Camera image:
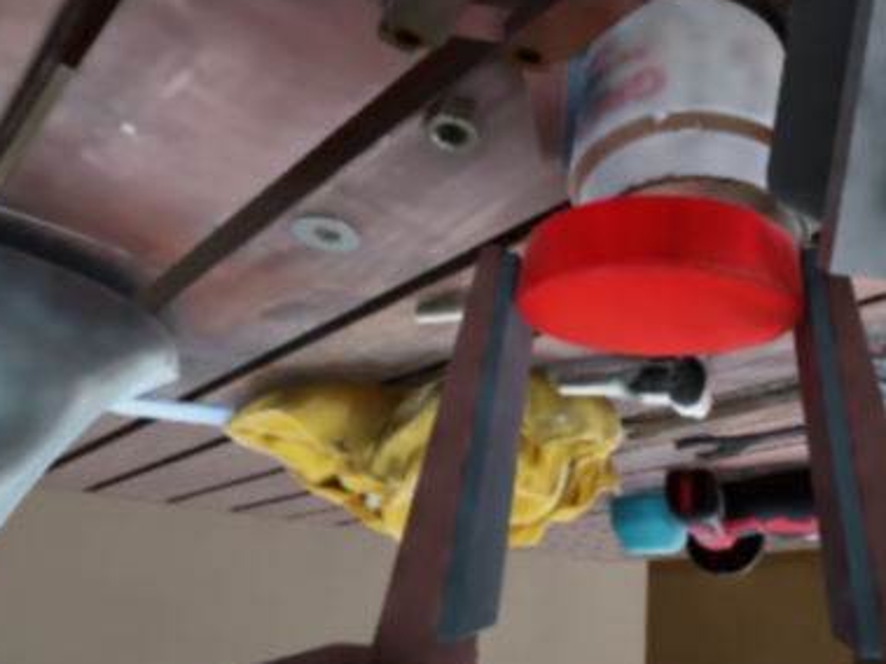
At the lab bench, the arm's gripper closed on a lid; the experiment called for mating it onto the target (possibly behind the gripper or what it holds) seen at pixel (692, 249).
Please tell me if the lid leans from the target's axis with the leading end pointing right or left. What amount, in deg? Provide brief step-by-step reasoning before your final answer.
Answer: Leading end at (659, 261)
10 mm back along its center line: (659, 307)
If it were straight, that would be at (660, 305)
The difference has a component of 1.3 px left
At about 5.05 px/mm, that's 1.3 / 5.05 = 0.3 mm
Its tail end leans asin(0.3 / 10) = 2° that way, so its leading end points right
=> Right, 2 deg
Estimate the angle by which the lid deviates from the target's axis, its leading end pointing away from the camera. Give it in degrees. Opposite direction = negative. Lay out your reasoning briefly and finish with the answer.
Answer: If it were straight, the lid would be seen about 59° from end-on
It's seen about 67° from end-on
Its tail end leans 67 - 59 = 8° away from the camera, so its leading end points towards the camera
=> -8
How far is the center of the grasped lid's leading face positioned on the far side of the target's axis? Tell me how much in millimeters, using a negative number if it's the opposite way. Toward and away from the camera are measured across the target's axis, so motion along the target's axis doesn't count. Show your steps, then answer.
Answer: Leading end at (659, 261), target at (692, 249)
Gap along the axis ≈ 5.5 mm
Pushed straight on, it lands at (659, 238)
Its miss has a component of 11.7 px towards the camera
Scale that way ≈ 2.49 px/mm
Offset = 11.7 / 2.49 = 4.7 mm
=> -4.7
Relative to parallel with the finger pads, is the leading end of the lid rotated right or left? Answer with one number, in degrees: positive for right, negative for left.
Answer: 0
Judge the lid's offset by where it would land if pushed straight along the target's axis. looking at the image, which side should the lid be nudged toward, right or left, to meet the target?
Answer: right
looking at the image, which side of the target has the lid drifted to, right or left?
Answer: left
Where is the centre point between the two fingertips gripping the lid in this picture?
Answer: (659, 253)
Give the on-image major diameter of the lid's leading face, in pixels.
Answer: 273 px
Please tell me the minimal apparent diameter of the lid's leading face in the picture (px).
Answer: 111 px
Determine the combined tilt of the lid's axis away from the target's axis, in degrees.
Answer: 8 deg
